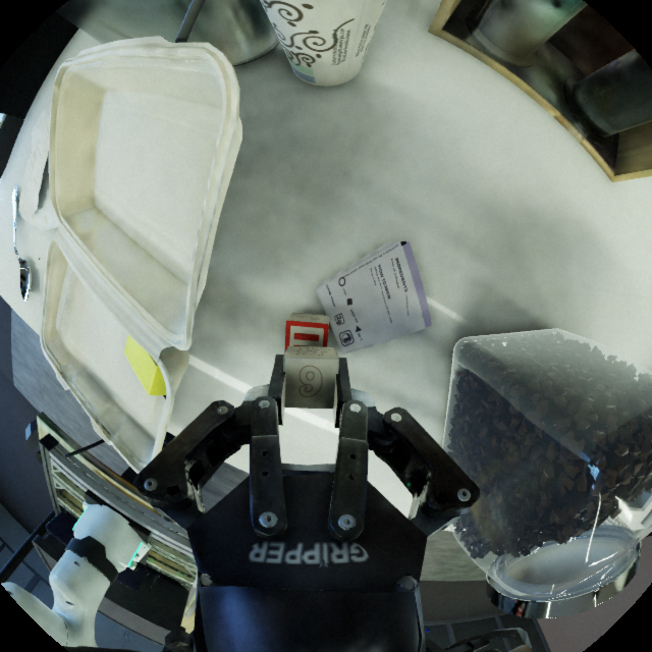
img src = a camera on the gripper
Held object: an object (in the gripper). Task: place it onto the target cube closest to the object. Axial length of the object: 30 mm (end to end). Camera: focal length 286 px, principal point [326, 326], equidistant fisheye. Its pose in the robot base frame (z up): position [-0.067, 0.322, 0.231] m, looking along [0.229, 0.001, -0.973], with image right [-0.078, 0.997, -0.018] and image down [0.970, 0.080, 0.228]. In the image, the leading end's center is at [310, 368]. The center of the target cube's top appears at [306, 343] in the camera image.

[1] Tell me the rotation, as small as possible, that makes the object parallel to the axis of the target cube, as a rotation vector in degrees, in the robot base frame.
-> [3, 6, 0]

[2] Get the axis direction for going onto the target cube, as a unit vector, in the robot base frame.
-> [0.00, 0.00, -1.00]

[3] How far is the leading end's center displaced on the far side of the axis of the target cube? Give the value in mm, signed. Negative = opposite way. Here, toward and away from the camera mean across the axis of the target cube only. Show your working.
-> Leading end at [310, 368], target cube at [306, 343]
Gap along the axis ≈ 14.0 mm
Pushed straight on, it lands at [312, 361]
Its miss has a component of 16.2 px to the far side
Scale that way ≈ 1.38 px/mm
Offset = 16.2 / 1.38 = 11.7 mm
Answer: 11.7

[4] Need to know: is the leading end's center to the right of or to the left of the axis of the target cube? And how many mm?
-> 6.9 mm right

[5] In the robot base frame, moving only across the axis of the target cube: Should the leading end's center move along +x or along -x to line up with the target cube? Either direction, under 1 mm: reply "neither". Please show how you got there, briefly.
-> Move right ≈ -6.9 mm, along [0.16, 0.99, 0.00]
Move to the far side ≈ -11.7 mm, along [0.99, -0.16, 0.00]
x: -6.9 × 0.16 + -11.7 × 0.99 = -12.7 mm
Answer: -x

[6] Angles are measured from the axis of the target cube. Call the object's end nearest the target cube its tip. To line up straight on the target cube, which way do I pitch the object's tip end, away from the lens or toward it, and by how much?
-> Toward the lens, 6°

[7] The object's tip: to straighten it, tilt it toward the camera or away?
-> Toward, by 6°.

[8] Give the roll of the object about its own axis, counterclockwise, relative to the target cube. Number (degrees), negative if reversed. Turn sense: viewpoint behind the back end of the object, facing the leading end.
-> 2

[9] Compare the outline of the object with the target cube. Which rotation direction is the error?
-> Counterclockwise

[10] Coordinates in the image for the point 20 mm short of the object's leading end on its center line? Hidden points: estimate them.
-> [310, 378]

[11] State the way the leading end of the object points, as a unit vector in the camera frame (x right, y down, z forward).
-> [-0.05, -0.13, 0.99]

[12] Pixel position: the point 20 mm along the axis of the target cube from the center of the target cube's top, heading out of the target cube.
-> [303, 352]

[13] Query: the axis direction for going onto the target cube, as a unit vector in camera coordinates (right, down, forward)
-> [0.02, -0.23, 0.97]

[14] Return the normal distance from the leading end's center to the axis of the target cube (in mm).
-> 13.6
